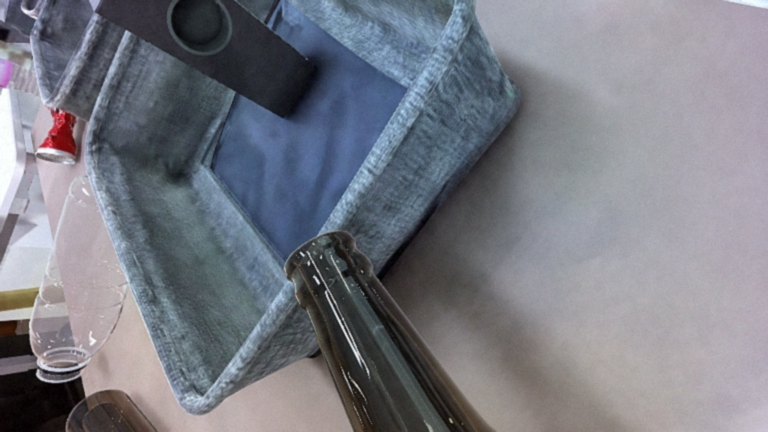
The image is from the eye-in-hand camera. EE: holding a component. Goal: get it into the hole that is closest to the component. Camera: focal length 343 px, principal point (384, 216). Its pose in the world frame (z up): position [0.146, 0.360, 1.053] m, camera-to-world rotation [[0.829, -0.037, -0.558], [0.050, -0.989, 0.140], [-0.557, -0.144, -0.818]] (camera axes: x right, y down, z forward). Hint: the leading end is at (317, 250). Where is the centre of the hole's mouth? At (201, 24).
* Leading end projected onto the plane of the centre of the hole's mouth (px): (177, 46)
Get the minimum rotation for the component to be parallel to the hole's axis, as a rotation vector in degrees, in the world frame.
[-5, -6, 10]
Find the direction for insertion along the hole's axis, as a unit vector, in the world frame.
[-0.73, 0.68, 0.00]
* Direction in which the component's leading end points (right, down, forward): [-0.52, -0.78, 0.33]
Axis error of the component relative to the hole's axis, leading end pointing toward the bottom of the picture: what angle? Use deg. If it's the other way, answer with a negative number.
-13
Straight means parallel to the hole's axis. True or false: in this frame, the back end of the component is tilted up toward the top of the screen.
False
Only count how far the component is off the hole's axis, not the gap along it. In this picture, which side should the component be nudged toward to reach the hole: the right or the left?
It should be nudged toward the right.
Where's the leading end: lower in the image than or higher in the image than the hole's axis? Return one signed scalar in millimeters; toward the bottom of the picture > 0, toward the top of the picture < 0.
7.9
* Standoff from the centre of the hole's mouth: 178.1 mm
